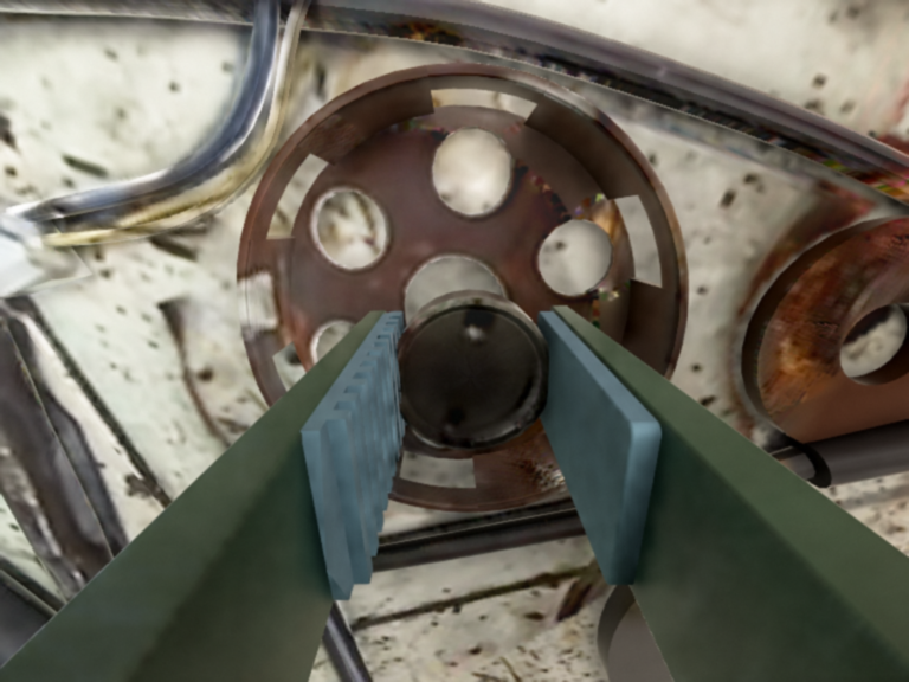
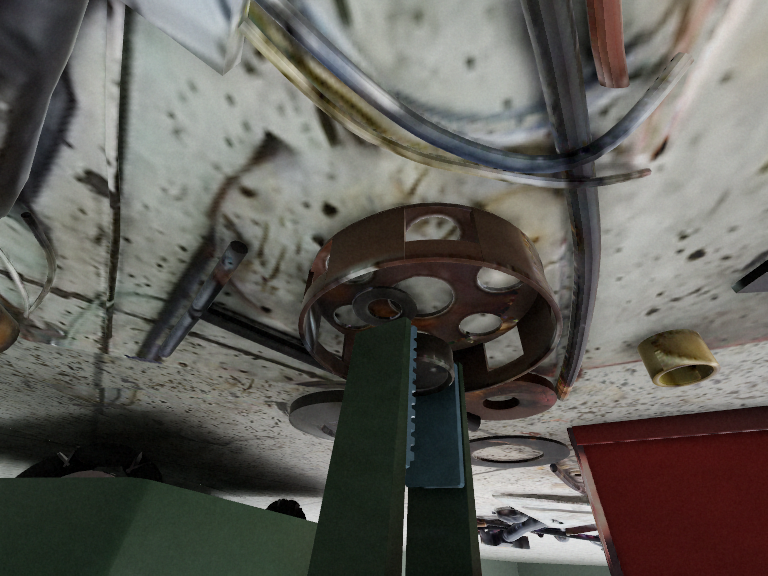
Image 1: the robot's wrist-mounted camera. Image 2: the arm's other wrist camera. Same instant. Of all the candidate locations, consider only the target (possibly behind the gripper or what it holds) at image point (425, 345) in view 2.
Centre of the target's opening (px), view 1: [462, 328]
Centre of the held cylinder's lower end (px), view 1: [469, 360]
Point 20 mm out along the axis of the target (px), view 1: [463, 360]
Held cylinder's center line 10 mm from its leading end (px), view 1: [470, 378]
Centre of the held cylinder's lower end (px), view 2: [411, 353]
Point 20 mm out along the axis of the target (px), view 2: [426, 394]
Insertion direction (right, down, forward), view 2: [0.06, -0.76, 0.65]
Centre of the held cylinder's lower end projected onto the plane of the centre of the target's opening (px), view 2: [411, 351]
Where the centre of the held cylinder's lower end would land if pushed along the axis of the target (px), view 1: [468, 359]

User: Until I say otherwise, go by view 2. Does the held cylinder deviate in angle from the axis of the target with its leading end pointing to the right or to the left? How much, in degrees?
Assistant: 0 deg

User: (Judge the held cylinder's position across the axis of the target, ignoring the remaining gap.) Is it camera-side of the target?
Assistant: No.

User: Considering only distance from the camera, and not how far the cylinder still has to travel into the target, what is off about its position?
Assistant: It is too far from the camera

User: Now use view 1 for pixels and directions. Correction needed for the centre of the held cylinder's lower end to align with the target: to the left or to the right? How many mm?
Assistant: 1.0 mm left

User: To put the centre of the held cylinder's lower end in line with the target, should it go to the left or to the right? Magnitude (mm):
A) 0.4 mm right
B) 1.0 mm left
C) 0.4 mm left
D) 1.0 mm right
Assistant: B
